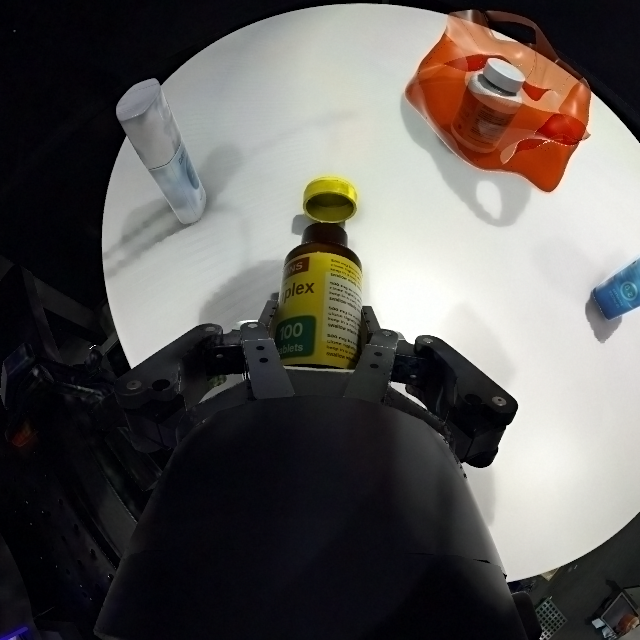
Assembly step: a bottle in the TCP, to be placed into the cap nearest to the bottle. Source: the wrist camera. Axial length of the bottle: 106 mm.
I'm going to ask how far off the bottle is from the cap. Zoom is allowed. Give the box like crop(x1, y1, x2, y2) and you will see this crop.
crop(150, 130, 470, 450)
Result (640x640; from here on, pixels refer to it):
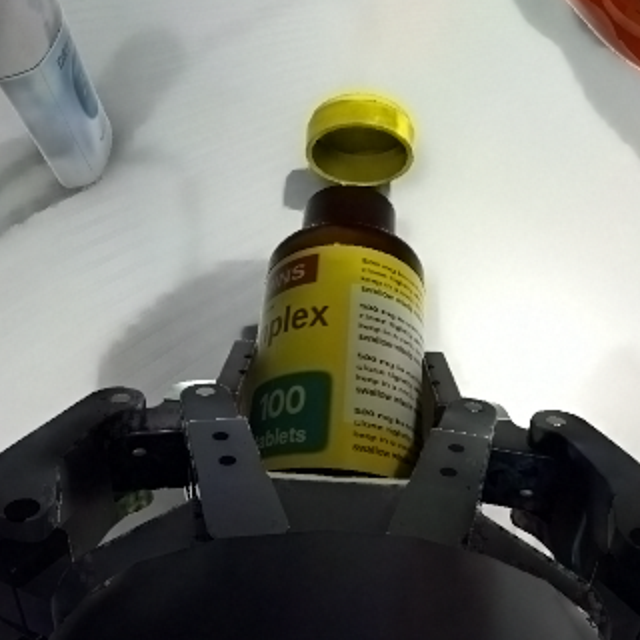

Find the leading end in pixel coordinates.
[349, 216]

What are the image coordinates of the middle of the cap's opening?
[359, 156]

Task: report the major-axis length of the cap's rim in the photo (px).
96 px

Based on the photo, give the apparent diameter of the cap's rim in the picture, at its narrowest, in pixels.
55 px

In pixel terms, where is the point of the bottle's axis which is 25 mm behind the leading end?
[345, 275]

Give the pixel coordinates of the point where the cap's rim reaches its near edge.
[361, 126]

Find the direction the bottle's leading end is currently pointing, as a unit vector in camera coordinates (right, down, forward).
[0.06, -0.89, 0.46]

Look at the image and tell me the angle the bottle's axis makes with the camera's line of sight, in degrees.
48°

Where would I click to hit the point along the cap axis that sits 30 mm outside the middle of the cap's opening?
[355, 226]

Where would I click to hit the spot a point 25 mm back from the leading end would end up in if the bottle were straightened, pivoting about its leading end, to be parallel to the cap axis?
[345, 282]

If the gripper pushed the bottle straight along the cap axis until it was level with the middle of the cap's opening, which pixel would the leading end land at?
[353, 148]

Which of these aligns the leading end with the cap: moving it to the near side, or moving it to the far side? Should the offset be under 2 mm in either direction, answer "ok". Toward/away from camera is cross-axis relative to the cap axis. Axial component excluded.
Far side

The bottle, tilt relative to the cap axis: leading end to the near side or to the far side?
Far side

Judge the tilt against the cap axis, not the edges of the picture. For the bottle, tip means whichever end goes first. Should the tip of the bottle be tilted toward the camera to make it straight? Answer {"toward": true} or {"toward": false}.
{"toward": true}
